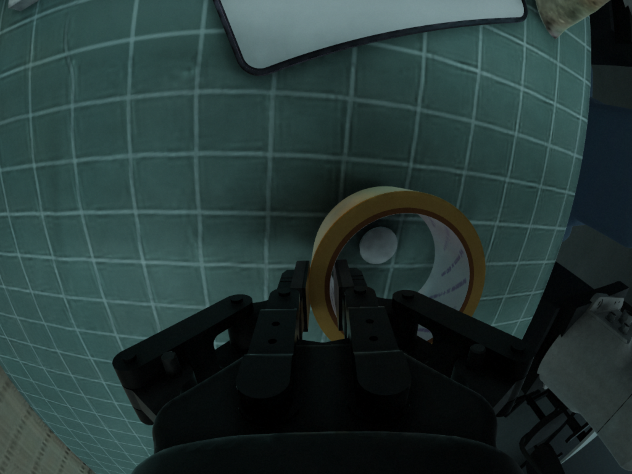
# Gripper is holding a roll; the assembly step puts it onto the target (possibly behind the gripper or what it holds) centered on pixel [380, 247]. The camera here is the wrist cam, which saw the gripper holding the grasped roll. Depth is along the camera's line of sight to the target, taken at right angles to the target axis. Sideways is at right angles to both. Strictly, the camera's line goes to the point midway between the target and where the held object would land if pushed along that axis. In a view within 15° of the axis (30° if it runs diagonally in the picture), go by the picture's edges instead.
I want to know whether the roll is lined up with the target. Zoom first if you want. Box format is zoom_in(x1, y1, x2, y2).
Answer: zoom_in(250, 150, 460, 360)
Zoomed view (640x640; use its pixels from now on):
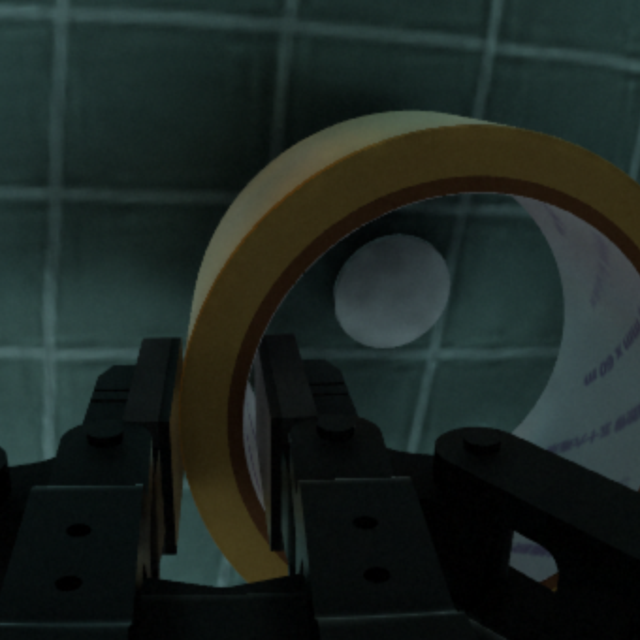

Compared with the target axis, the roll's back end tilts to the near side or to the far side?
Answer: Near side

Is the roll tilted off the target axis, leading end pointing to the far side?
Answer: Yes

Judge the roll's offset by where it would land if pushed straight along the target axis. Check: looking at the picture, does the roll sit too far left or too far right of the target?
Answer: Too far left
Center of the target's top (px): x=396, y=297
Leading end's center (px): x=407, y=327
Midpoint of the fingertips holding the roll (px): x=220, y=403
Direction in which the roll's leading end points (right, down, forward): [0.03, -0.21, 0.98]
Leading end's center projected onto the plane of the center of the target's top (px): x=388, y=302
